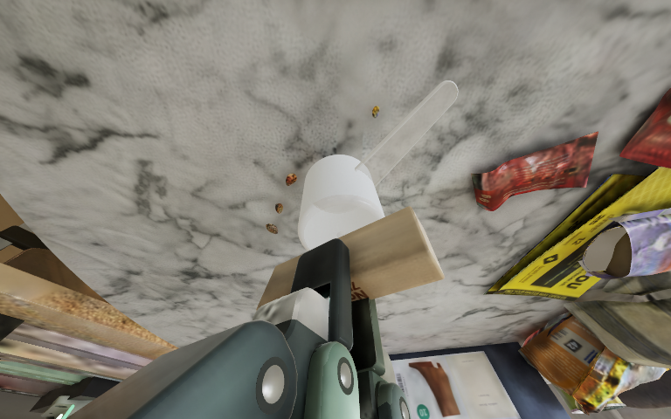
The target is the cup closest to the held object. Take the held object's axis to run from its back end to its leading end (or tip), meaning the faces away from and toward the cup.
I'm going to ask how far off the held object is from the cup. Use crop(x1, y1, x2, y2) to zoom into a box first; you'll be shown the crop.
crop(260, 160, 460, 360)
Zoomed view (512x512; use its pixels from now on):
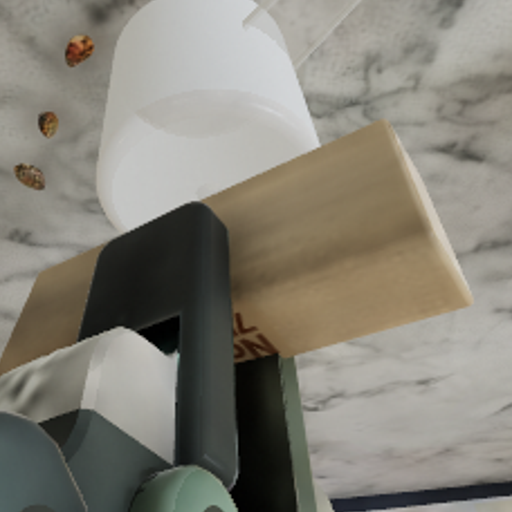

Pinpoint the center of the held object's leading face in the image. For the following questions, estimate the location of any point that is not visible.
(206, 230)

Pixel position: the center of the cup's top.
(211, 195)

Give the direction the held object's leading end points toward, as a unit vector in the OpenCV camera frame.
[0.10, -0.55, 0.83]

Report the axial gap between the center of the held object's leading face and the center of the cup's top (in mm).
6.1 mm

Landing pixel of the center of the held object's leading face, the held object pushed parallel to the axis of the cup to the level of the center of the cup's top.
(205, 206)

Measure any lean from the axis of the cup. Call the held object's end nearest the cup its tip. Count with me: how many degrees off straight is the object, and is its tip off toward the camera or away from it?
4.1 degrees, away from the camera.

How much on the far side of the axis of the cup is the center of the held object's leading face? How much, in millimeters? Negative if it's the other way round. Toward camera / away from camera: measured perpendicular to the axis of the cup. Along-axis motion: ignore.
2.9

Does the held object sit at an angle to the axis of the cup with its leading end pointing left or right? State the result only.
right

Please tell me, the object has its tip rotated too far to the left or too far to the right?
Too far to the right.

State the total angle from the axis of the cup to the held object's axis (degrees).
8.3 degrees
